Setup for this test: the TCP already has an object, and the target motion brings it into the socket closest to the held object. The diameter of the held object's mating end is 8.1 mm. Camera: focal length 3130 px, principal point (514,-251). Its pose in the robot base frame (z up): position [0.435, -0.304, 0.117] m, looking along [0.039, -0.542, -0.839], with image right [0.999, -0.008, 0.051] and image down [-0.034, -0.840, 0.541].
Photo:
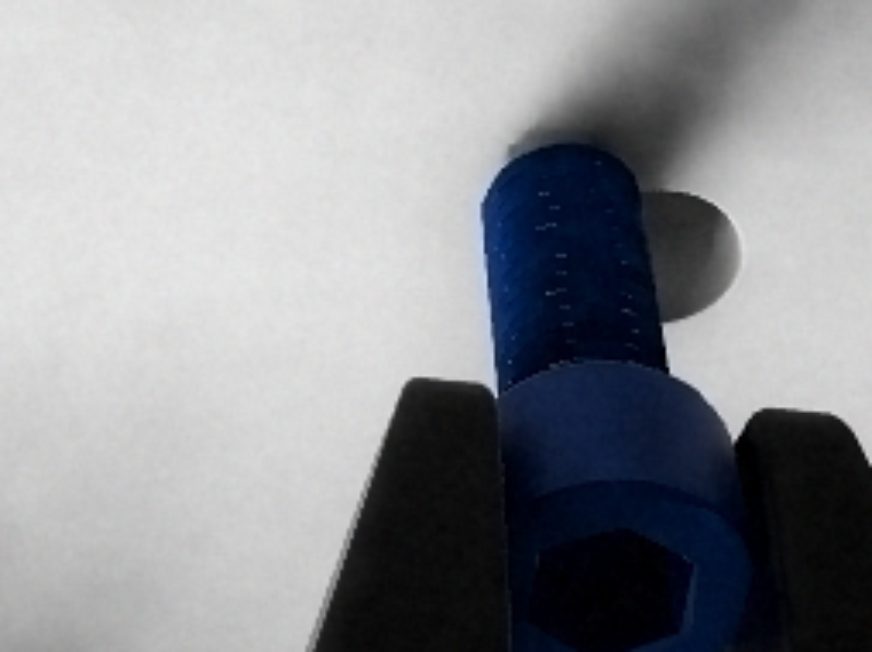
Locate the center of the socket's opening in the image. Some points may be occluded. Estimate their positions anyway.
(654,259)
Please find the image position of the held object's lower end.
(560,202)
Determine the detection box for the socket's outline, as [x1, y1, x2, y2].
[567, 193, 740, 323]
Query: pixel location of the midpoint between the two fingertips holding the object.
(569,438)
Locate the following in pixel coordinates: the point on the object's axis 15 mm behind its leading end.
(584,393)
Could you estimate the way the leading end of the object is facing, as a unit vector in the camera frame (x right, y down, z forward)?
[-0.06, -0.46, 0.88]
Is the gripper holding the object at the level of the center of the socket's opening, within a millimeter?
Yes
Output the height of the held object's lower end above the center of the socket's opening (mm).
0.6
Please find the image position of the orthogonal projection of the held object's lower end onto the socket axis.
(655,267)
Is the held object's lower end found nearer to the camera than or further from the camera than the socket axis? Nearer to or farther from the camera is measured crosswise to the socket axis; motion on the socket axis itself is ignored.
Nearer
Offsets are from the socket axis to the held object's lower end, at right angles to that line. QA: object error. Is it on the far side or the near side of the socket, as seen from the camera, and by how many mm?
Near side, 5.1 mm
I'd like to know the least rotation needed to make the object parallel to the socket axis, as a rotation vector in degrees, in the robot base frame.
[5, -1, 0]
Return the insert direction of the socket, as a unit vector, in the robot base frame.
[0.00, 0.00, -1.00]
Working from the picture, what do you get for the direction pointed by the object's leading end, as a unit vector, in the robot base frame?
[-0.01, -0.09, -1.00]
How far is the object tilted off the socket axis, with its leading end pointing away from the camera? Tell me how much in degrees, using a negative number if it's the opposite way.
5
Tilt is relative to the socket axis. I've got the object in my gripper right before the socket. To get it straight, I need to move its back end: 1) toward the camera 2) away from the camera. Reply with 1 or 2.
2
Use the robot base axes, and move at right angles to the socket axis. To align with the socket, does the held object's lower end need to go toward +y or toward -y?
-y
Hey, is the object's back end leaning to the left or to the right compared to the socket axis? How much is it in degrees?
1 deg right
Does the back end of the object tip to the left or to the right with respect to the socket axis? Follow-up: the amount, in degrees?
1 deg right
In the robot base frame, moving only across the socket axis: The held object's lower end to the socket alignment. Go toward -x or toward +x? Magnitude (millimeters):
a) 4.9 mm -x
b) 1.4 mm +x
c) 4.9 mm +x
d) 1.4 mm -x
c
